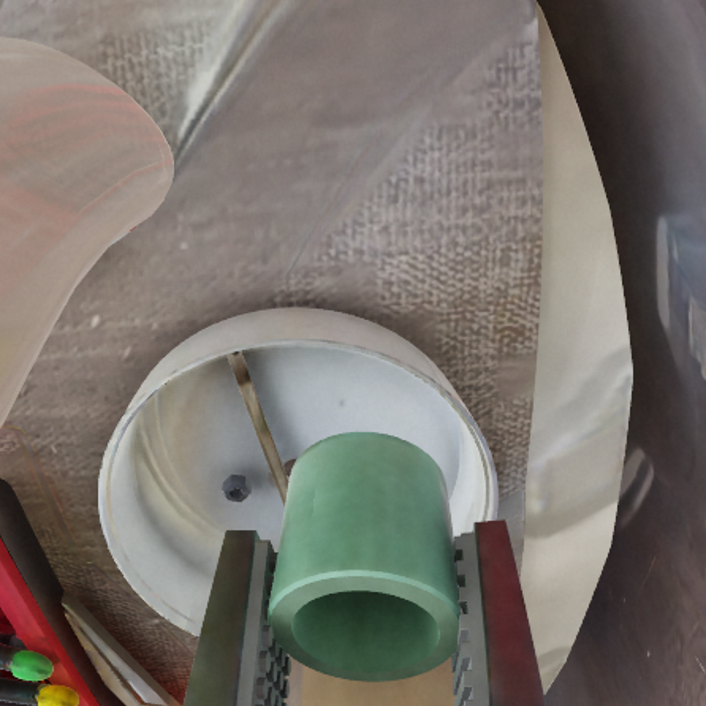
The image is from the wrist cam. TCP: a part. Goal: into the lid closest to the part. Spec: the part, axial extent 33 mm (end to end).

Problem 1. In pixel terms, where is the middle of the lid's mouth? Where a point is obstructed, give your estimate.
[297, 529]

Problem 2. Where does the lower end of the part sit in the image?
[368, 487]

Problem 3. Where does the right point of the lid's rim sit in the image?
[493, 511]

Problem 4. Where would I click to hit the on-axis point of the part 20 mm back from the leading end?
[367, 571]

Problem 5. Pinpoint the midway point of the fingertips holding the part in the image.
[368, 580]

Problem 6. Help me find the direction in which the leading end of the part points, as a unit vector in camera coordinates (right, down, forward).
[0.07, -0.48, 0.87]

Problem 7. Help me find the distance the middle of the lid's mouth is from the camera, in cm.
14.4 cm

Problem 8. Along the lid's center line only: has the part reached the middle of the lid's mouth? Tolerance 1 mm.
no

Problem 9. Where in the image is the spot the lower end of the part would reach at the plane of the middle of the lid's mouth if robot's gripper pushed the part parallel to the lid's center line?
[359, 432]

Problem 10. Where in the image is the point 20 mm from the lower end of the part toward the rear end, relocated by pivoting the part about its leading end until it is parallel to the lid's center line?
[380, 562]

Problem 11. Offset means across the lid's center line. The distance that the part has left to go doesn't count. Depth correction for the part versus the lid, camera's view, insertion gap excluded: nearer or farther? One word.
farther

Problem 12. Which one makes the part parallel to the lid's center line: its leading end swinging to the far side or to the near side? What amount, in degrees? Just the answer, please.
far side, 6°

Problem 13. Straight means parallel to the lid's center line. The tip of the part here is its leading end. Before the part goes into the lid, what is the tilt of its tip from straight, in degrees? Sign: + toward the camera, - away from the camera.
+6°

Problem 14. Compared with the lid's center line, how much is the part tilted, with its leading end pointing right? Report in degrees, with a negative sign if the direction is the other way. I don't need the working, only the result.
6

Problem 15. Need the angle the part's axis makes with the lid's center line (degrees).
8°
